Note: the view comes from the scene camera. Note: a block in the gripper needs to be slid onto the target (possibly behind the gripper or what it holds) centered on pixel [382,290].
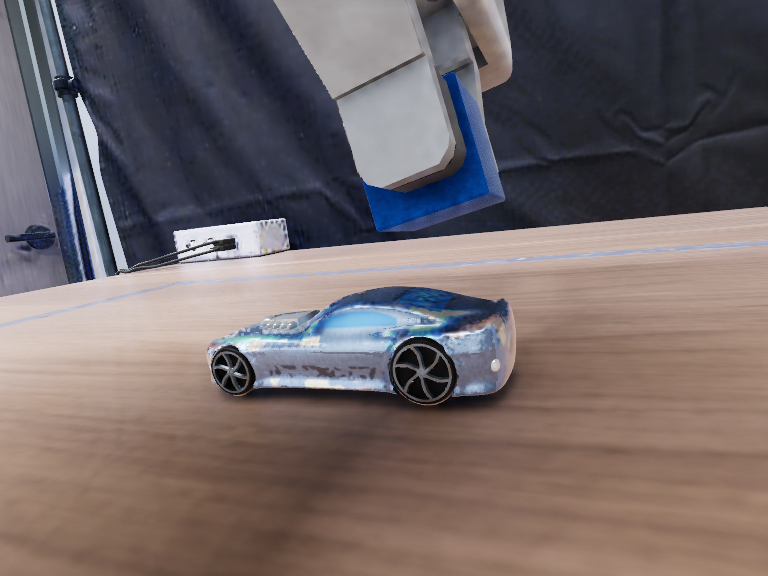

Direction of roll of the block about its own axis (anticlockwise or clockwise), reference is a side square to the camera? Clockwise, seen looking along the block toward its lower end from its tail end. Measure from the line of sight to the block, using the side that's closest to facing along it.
clockwise
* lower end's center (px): (445, 215)
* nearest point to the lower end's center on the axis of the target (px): (374, 224)
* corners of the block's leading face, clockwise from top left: (376, 232), (489, 193), (506, 200), (413, 231)
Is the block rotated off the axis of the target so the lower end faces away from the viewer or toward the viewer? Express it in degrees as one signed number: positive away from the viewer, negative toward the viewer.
-8
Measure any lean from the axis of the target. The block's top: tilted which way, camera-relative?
Away from the camera.
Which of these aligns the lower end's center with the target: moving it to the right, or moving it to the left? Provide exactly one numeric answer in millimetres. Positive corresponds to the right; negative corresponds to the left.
-16.4
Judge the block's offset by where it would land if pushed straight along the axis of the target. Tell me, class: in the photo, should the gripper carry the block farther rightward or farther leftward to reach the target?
It should carry it farther leftward.
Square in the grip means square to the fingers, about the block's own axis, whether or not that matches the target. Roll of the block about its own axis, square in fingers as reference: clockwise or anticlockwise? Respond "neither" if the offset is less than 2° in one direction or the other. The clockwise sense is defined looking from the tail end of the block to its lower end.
neither
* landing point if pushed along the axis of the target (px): (451, 281)
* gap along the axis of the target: 15.4 mm
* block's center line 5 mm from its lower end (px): (439, 194)
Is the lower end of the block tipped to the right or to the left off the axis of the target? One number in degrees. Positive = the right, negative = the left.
+10
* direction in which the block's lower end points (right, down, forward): [0.28, 0.96, 0.01]
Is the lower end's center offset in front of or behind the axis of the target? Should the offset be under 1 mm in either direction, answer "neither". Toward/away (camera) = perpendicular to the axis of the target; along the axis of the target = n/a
behind
